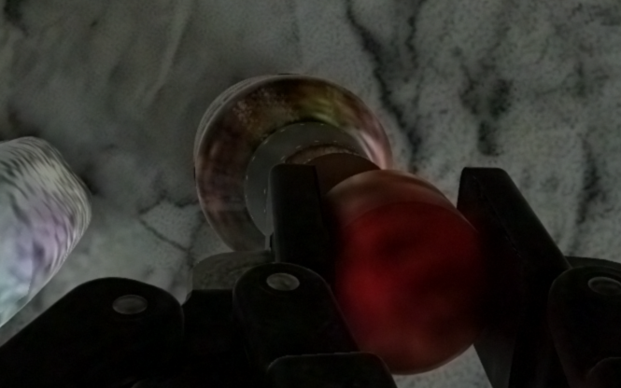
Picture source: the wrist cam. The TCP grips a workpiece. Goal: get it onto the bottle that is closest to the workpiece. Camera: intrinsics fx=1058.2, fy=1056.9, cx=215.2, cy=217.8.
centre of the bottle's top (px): (339, 214)
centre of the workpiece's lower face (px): (381, 248)
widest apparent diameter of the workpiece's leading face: 163 px
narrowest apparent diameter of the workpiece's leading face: 153 px
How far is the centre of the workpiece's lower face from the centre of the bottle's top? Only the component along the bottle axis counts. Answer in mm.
Can't tell exactly from nearly end-on: probably 3 to 23 mm. A side view would help.
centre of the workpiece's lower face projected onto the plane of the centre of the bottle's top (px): (366, 235)
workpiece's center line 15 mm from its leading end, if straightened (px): (400, 265)
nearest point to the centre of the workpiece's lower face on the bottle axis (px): (351, 225)
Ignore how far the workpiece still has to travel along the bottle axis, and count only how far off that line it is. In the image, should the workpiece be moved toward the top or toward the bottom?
Top
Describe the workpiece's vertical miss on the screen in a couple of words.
Too far down
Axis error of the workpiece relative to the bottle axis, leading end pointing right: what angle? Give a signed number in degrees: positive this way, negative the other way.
0
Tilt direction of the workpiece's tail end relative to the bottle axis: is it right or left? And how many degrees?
0°
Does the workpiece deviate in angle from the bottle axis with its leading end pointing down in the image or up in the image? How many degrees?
6° up
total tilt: 6°
